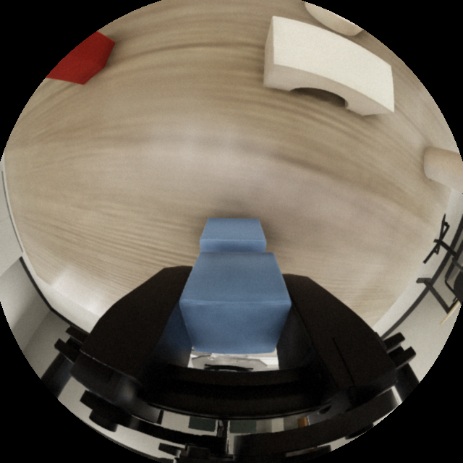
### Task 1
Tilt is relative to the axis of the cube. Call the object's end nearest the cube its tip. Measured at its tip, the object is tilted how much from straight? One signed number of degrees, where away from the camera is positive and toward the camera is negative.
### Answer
+5°

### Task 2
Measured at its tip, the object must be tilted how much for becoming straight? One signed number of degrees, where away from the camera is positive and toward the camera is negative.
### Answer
-5°

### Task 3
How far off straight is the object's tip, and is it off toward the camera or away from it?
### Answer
5°, away from the camera

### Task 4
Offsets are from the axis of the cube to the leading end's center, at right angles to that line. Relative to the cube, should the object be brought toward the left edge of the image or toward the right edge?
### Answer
It should be brought toward the left edge.

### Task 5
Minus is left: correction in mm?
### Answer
-2.1 mm
